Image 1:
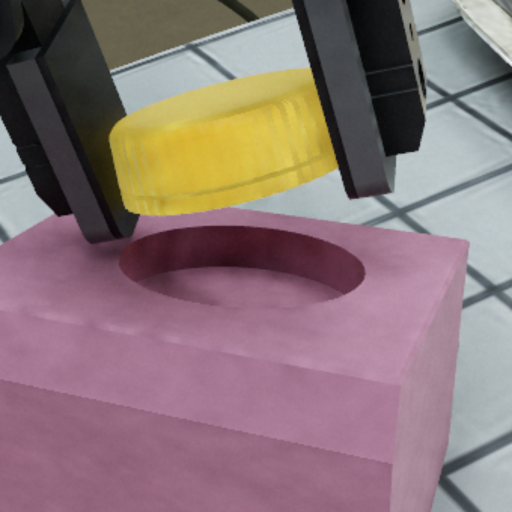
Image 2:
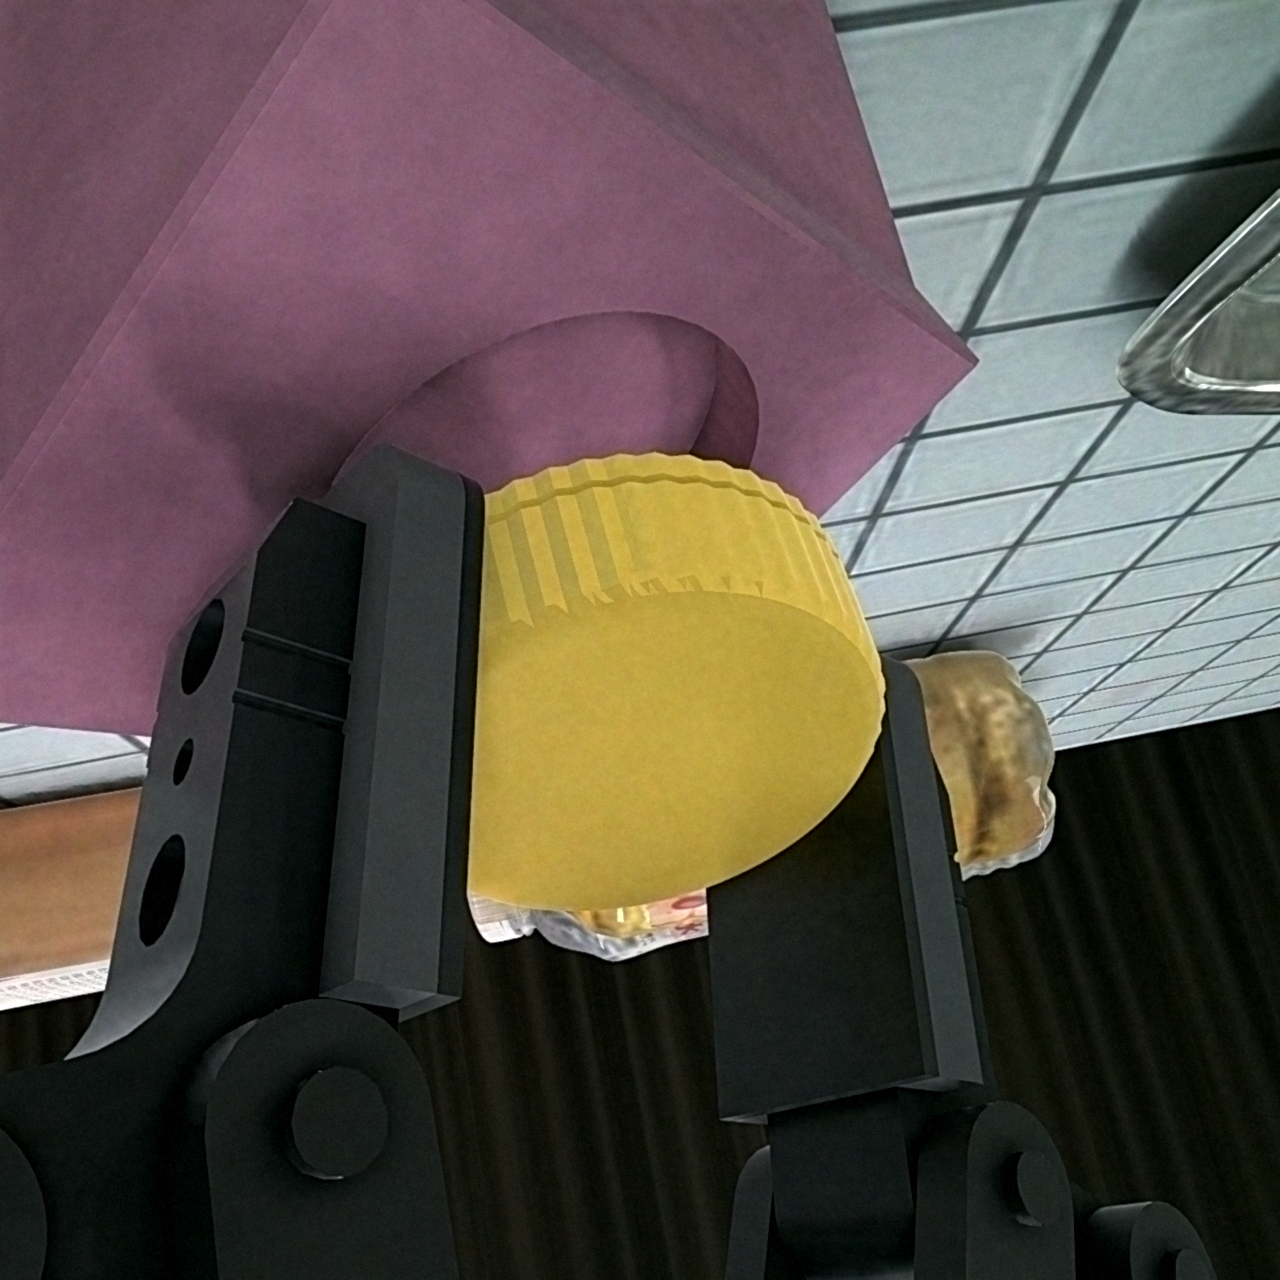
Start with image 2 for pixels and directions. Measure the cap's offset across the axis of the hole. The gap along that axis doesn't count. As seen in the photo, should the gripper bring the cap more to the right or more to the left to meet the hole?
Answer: It should bring it more to the right.

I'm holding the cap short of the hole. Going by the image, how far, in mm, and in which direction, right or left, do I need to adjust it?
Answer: 1 mm, right

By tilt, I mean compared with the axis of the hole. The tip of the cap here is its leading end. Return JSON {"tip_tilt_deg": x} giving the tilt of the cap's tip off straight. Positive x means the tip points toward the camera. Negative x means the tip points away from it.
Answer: {"tip_tilt_deg": -13}

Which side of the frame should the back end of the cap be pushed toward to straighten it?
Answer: Right

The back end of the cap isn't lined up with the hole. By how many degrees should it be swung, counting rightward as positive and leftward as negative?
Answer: +10°

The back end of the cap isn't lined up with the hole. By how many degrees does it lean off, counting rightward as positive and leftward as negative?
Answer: -10°
